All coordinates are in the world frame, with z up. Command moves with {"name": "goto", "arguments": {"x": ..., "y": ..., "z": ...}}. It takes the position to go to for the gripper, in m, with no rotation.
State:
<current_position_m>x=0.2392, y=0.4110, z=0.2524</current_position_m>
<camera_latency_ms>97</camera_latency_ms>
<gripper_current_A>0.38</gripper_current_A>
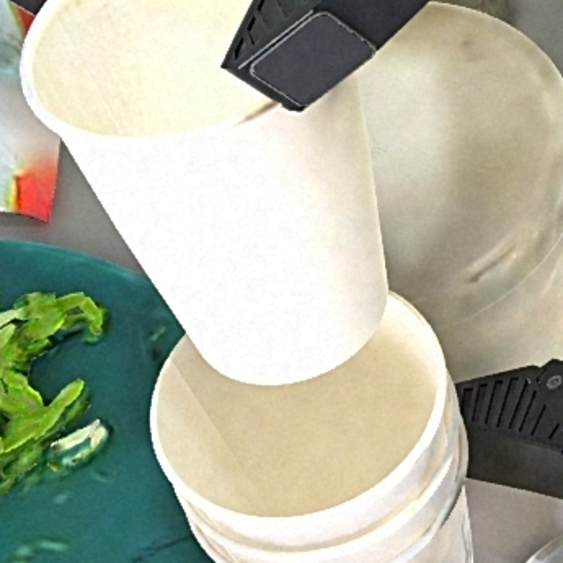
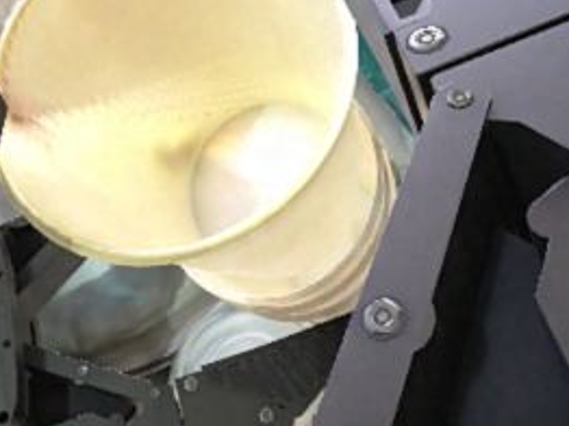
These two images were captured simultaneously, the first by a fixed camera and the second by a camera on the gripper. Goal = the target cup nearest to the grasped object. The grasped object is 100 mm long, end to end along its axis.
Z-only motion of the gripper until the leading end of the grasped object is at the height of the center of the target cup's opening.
{"name": "goto", "arguments": {"x": 0.2392, "y": 0.4110, "z": 0.2336}}
